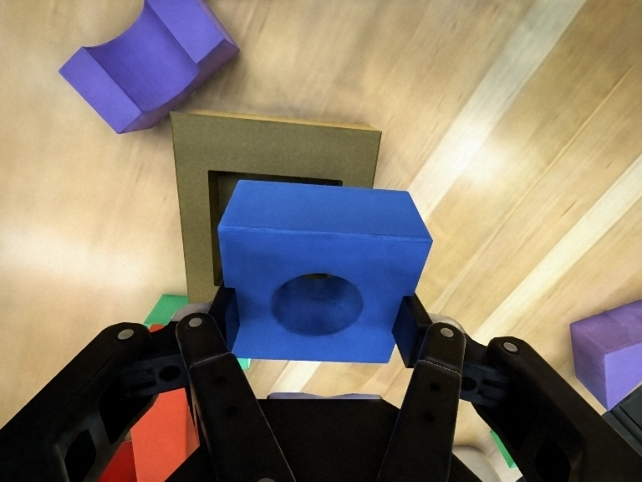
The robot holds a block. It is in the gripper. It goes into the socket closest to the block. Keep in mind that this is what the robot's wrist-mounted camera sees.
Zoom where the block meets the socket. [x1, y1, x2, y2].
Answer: [120, 100, 460, 440]
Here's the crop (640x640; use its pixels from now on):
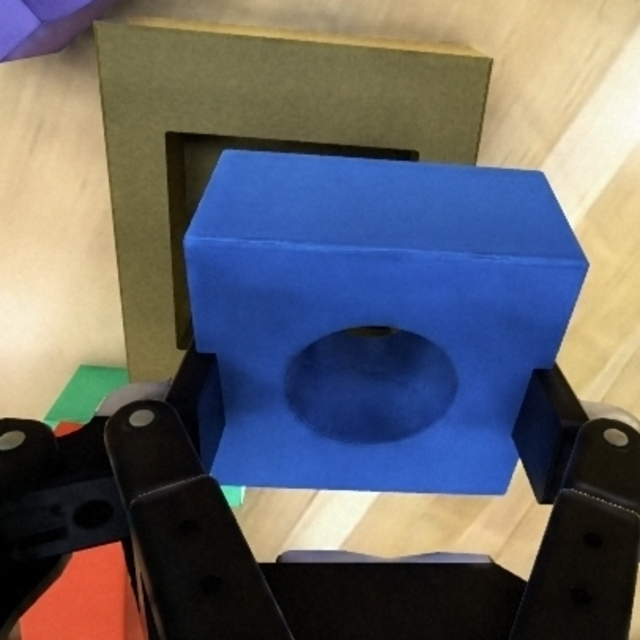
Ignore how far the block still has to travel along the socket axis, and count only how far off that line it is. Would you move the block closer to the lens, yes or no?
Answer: No
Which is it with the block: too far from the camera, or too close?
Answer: Too close to the camera, 9 mm.
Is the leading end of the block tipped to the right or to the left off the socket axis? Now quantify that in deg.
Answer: 0°
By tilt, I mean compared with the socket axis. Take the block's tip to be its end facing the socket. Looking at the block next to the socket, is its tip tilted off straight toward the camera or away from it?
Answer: Its tip is tilted off toward the camera.
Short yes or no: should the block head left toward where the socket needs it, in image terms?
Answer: Yes
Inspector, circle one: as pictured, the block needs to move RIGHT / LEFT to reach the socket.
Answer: Left
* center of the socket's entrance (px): (290, 256)
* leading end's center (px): (373, 285)
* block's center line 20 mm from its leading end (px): (374, 336)
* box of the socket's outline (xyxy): [163, 130, 420, 361]
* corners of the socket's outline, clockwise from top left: (163, 130), (420, 150), (394, 361), (176, 350)
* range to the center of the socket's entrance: 19.7 cm
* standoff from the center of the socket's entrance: 35 mm
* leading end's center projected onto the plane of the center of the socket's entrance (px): (369, 236)
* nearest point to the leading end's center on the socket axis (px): (278, 308)
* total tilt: 12°
